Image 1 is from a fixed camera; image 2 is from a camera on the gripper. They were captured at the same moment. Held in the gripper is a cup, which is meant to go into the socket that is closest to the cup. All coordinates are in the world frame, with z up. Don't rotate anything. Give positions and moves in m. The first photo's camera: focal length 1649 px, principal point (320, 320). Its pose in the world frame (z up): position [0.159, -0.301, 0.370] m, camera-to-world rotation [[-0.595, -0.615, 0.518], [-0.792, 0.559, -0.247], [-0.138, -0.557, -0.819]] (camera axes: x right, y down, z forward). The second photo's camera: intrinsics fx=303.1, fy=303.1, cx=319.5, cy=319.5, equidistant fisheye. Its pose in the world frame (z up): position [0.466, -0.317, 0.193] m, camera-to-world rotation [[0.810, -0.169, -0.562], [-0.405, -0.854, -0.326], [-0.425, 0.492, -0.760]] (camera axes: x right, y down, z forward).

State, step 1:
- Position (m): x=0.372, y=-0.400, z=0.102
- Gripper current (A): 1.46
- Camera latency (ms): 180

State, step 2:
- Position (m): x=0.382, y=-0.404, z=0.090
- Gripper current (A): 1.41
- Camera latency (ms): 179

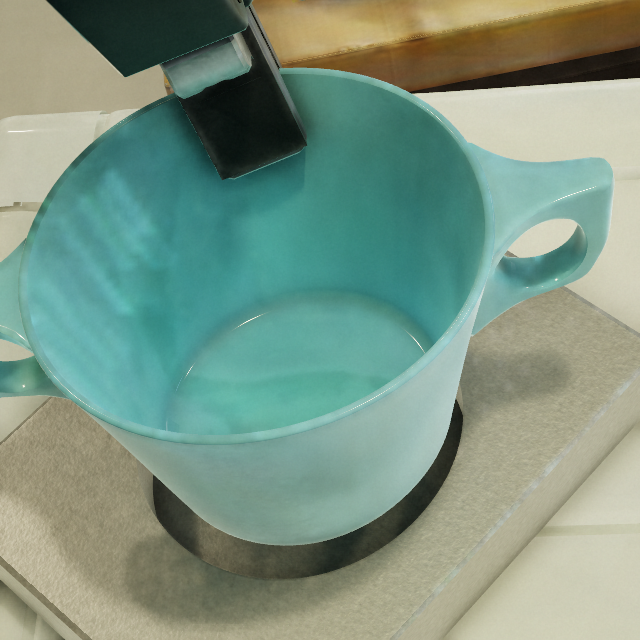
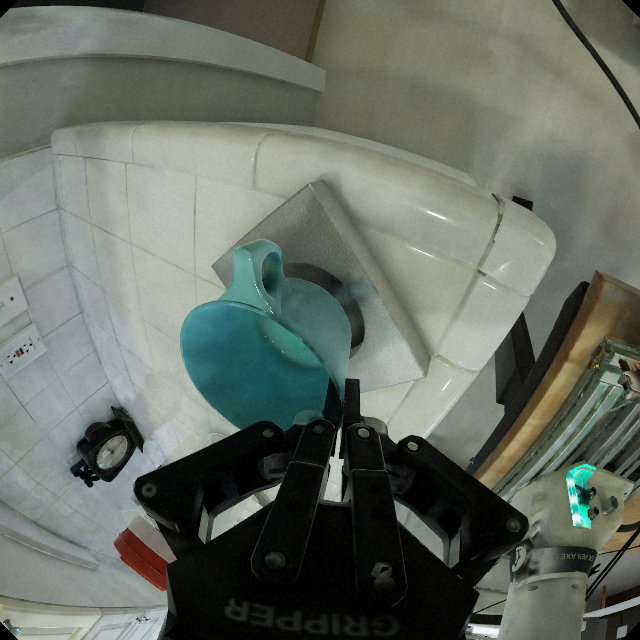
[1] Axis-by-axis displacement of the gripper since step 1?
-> x=0.010, y=-0.004, z=-0.012
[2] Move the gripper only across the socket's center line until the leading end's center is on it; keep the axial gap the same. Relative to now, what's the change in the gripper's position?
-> x=0.003, y=0.001, z=0.000
